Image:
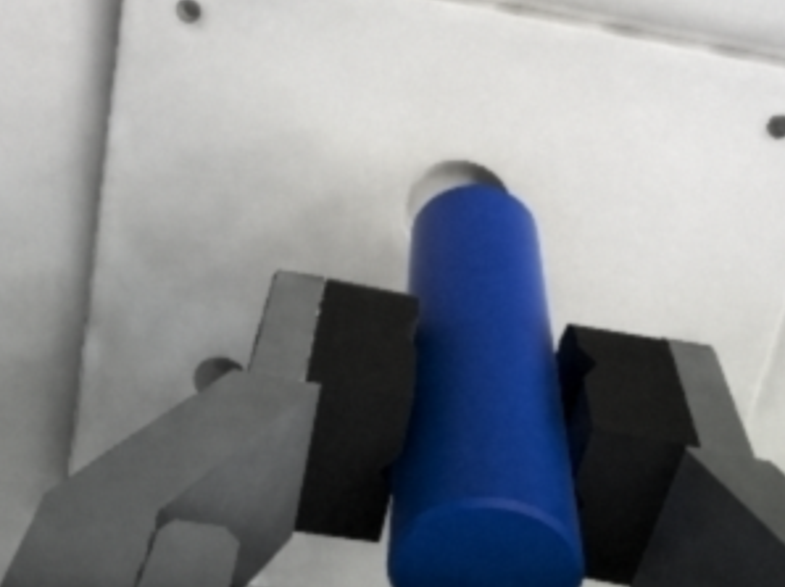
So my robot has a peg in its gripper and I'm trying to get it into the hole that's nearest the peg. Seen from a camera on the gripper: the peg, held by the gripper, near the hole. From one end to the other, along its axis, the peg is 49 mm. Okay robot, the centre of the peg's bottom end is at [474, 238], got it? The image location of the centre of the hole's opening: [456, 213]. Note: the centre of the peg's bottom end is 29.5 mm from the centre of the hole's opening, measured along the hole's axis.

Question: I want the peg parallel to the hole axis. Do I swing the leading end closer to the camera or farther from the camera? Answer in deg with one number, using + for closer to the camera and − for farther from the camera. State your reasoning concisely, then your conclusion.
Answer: If it were straight, the peg would be seen about 25° from end-on
It's seen about 33° from end-on
Its rear end leans 33 - 25 = 8° farther from the camera, so its leading end points closer to the camera
So: -8
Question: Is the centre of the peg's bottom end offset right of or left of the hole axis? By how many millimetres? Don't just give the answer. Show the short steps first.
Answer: Leading end at [474, 238], hole at [456, 213]
Gap along the axis ≈ 29.5 mm
Pushed straight in, it lands at [470, 157]
Its miss has a component of 15.2 px right
Scale that way ≈ 6.45 px/mm
Offset = 15.2 / 6.45 = 2.4 mm
So: Right, 2.4 mm
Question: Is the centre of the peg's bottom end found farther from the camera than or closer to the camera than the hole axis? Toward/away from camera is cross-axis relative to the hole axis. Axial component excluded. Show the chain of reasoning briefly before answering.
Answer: Leading end at [474, 238], hole at [456, 213]
Gap along the axis ≈ 29.5 mm
Pushed straight in, it lands at [470, 157]
Its miss has a component of 55.3 px closer to the camera
Scale that way ≈ 6.02 px/mm
Offset = 55.3 / 6.02 = 9.2 mm
So: Closer
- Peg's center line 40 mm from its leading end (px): [482, 487]
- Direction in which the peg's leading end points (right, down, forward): [0.03, -0.41, 0.91]
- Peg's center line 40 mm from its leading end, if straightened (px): [483, 431]
